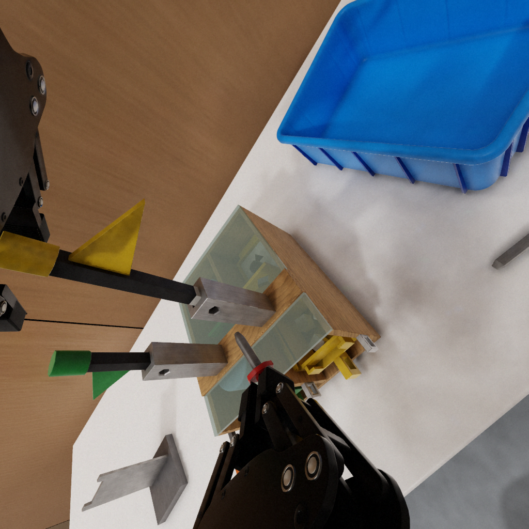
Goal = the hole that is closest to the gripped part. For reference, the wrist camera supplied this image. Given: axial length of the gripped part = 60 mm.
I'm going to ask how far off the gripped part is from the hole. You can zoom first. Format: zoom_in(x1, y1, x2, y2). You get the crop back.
zoom_in(200, 270, 300, 370)
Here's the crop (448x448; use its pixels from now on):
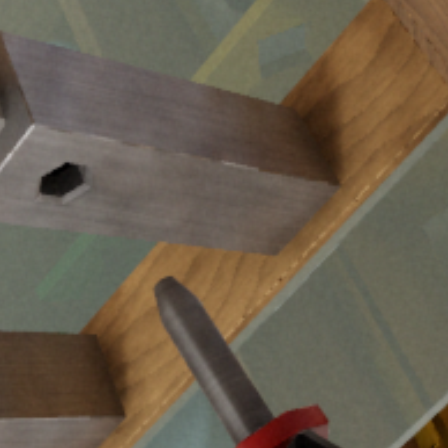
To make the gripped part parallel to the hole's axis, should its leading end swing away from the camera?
yes
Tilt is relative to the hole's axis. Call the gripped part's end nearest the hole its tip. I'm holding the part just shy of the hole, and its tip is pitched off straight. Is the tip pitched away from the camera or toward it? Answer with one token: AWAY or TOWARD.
TOWARD
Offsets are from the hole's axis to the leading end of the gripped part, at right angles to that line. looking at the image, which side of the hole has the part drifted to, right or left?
right
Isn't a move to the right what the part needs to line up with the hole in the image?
No
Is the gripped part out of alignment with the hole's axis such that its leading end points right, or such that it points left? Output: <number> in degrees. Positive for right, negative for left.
-8
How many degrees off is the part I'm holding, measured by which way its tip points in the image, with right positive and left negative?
-8°
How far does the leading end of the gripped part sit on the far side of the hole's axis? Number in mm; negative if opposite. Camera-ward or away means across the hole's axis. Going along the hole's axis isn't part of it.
3.2
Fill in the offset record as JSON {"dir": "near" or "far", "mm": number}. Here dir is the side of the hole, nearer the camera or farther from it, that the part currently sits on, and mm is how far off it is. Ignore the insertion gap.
{"dir": "far", "mm": 3.2}
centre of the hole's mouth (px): [64, 183]
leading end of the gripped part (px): [162, 282]
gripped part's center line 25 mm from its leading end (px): [256, 434]
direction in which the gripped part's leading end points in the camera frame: [-0.55, -0.62, 0.56]
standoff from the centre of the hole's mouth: 20.4 mm
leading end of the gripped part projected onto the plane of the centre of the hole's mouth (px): [116, 174]
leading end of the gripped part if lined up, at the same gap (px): [107, 295]
